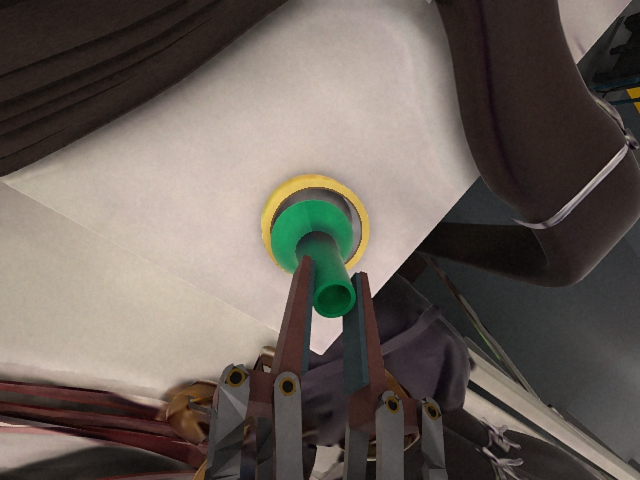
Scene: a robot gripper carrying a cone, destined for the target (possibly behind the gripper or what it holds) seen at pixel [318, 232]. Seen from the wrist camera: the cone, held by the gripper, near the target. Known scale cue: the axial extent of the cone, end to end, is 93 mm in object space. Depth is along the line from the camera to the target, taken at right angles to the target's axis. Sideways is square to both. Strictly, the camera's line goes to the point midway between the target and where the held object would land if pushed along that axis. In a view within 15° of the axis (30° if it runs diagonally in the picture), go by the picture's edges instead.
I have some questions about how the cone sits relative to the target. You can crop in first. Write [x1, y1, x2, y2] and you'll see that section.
[210, 140, 400, 330]
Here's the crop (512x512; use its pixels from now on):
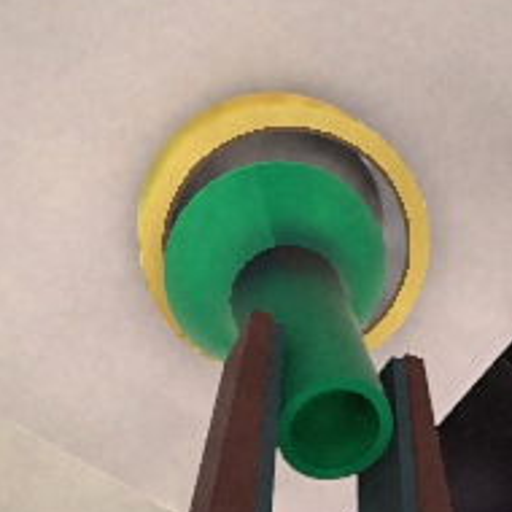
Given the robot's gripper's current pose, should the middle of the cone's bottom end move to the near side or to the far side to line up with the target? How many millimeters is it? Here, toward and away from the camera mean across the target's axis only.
1 mm to the near side
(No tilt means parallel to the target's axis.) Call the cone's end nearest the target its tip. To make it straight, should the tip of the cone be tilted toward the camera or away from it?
The tip should be tilted 2° away from the camera.
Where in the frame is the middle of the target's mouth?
(291, 249)
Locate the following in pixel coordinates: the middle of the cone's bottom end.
(276, 270)
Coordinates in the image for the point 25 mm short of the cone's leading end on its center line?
(287, 301)
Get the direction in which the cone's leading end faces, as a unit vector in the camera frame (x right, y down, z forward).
[-0.15, -0.34, 0.93]
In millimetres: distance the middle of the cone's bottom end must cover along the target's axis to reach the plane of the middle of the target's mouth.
Can't tell exactly at this size: about 4 to 29 mm. A closer look would help.
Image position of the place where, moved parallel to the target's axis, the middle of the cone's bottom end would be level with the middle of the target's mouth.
(272, 261)
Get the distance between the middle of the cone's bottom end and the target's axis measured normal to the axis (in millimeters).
7
